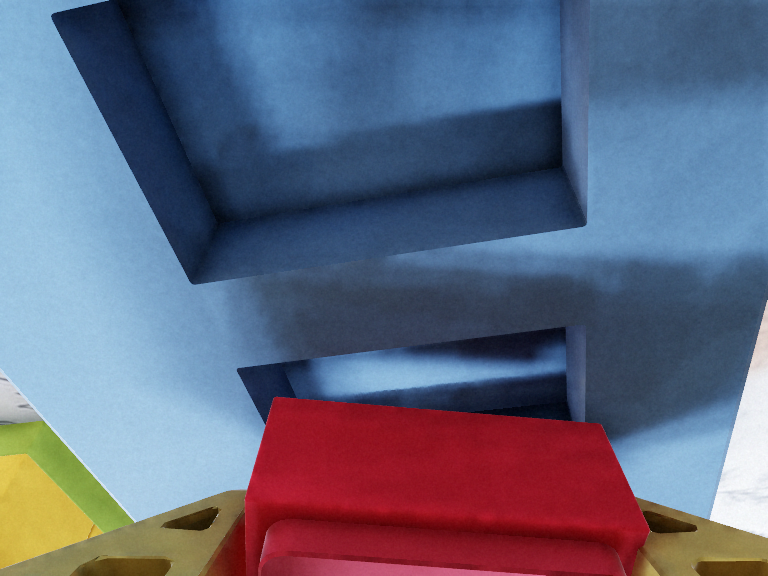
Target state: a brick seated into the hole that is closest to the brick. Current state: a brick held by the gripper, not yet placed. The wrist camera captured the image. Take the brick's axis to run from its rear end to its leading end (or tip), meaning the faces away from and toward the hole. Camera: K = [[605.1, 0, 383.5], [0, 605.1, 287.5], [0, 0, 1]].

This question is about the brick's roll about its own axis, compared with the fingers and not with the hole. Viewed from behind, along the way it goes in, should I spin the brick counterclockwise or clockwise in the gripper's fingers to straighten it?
counterclockwise

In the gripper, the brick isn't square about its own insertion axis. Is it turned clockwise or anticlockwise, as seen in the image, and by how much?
clockwise, 6°

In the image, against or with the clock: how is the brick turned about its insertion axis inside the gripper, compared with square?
with the clock

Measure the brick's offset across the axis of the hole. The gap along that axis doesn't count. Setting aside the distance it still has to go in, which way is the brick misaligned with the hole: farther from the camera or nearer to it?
Farther

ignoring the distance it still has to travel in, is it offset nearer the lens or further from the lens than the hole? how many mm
further from the lens, 7 mm

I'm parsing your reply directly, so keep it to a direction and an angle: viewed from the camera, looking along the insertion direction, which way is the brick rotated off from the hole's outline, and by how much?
clockwise 17°

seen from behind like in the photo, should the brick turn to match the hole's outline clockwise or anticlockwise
anticlockwise

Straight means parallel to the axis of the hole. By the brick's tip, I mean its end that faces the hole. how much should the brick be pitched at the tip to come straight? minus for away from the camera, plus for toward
+13°
